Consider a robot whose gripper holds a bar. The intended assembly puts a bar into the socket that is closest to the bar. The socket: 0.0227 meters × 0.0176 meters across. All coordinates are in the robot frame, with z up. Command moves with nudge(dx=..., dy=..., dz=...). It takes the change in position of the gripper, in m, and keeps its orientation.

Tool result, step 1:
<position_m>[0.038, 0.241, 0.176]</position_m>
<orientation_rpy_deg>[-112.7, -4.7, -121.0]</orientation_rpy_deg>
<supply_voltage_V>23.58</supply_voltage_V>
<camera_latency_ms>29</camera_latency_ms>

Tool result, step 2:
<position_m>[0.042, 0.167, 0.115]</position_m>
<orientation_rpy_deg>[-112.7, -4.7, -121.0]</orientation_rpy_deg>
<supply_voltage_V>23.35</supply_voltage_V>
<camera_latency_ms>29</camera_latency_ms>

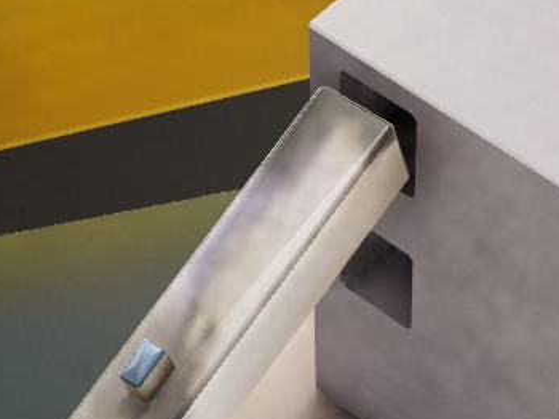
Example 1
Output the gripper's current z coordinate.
0.115 m
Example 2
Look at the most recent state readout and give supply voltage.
23.35 V
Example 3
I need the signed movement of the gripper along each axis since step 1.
[0.004, -0.074, -0.061]
